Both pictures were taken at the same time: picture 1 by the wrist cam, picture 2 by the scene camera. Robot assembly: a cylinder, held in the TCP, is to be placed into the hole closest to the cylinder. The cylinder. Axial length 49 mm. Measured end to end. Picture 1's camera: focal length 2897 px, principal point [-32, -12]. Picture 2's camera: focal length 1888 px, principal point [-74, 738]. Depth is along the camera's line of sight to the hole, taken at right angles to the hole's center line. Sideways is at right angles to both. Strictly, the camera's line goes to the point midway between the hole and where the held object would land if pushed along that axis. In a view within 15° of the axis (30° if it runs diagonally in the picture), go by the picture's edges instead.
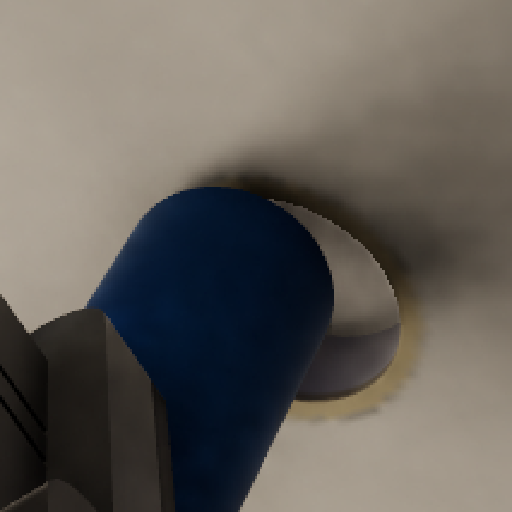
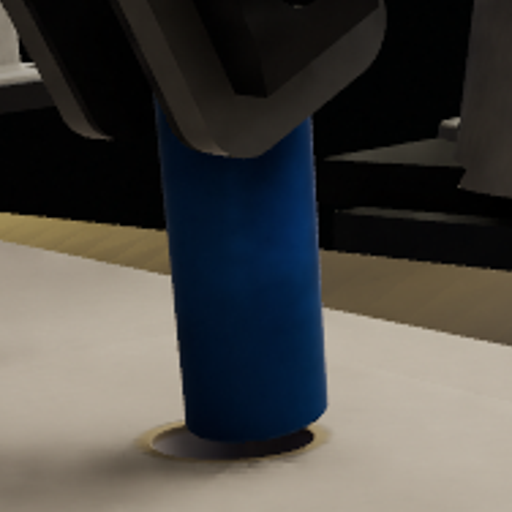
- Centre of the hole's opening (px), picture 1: [280, 302]
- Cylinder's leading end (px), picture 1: [230, 279]
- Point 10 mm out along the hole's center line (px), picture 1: [233, 385]
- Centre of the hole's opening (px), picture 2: [231, 437]
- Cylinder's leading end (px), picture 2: [257, 420]
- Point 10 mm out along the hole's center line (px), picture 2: [230, 348]
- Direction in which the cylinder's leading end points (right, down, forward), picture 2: [0.16, 0.87, 0.46]
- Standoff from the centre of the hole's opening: 3 mm
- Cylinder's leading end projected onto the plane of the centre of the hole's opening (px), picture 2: [257, 444]
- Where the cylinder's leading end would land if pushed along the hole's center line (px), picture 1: [243, 257]
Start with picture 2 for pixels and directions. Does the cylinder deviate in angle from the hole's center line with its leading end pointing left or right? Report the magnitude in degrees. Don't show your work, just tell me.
Right, 4°
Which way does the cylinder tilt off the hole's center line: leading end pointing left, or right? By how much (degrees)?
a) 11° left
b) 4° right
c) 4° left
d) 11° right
b
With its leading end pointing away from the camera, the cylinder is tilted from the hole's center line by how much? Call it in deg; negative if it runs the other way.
6
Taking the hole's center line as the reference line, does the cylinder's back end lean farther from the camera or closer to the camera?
Closer
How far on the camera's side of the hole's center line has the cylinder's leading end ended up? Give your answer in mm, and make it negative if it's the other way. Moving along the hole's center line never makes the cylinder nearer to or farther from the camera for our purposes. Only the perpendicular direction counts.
3
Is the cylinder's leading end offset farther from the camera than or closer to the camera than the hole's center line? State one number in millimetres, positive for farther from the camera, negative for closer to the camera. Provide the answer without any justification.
-3
